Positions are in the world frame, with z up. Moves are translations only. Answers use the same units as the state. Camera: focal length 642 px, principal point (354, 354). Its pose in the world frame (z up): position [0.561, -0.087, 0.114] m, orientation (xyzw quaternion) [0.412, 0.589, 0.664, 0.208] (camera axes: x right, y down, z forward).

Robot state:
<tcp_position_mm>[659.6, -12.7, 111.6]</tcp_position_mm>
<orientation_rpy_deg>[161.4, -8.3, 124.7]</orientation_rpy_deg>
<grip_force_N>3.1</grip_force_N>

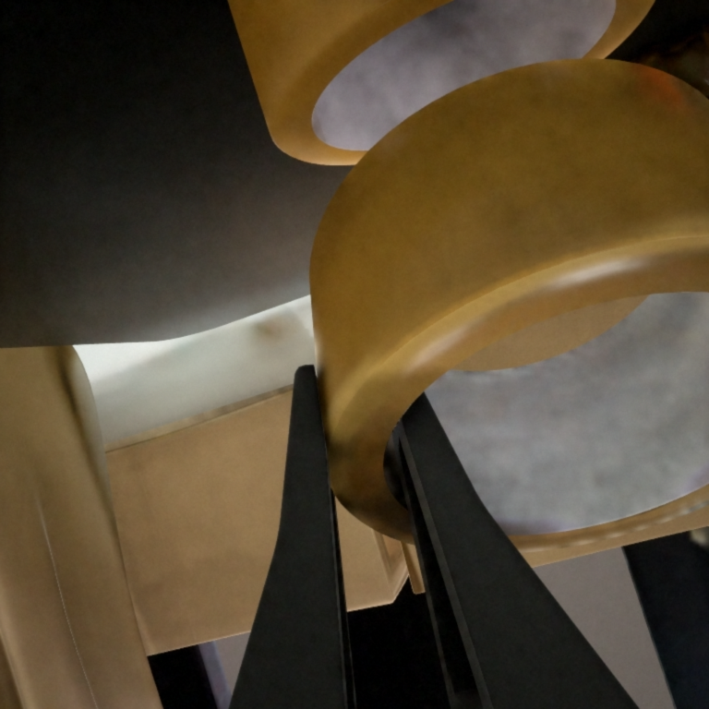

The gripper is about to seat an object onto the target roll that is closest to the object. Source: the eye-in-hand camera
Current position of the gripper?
[659.6, -12.7, 111.6]
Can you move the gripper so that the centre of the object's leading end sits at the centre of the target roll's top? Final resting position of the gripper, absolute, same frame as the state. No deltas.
[665.1, -5.2, 62.9]
